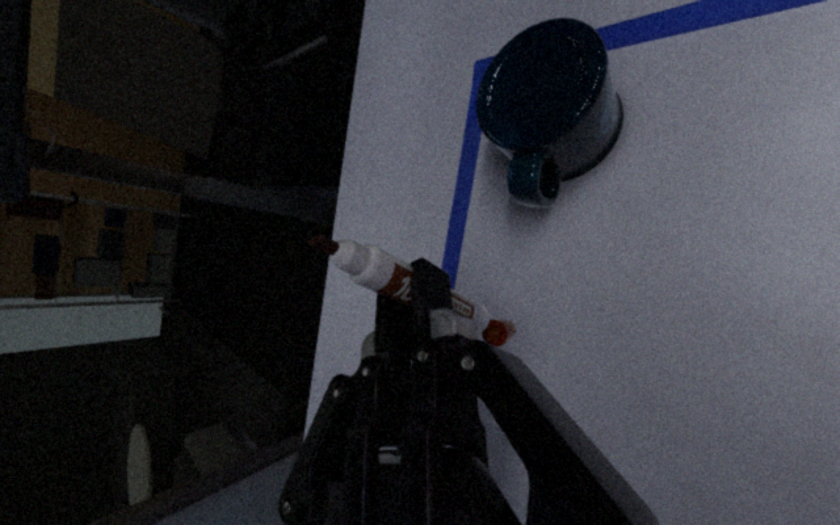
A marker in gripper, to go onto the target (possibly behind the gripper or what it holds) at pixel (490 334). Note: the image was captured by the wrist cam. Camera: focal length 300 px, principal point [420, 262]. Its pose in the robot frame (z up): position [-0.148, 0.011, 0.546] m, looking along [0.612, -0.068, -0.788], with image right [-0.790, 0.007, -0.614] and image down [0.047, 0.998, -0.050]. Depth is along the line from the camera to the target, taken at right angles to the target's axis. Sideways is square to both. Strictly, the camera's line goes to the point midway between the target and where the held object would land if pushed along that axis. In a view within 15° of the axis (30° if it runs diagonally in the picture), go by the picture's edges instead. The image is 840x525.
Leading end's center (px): [476, 319]
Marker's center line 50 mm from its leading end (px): [425, 293]
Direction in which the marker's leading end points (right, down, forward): [0.63, 0.38, 0.68]
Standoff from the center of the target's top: 28.2 mm
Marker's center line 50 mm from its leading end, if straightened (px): [427, 329]
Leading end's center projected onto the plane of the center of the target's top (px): [495, 314]
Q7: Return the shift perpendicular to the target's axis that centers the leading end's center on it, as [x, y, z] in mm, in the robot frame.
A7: [4.0, 13.5, 0.0]
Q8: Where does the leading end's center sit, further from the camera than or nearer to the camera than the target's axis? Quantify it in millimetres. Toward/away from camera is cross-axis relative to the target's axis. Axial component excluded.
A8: Nearer, 8.0 mm
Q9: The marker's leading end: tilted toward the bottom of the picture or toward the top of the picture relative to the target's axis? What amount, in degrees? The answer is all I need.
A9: Down, 20°
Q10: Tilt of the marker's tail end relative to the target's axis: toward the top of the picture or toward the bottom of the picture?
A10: Up
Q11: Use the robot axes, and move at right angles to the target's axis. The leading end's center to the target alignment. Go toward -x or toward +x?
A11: +x
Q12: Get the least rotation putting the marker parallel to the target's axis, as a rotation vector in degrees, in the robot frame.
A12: [-20, -4, 0]
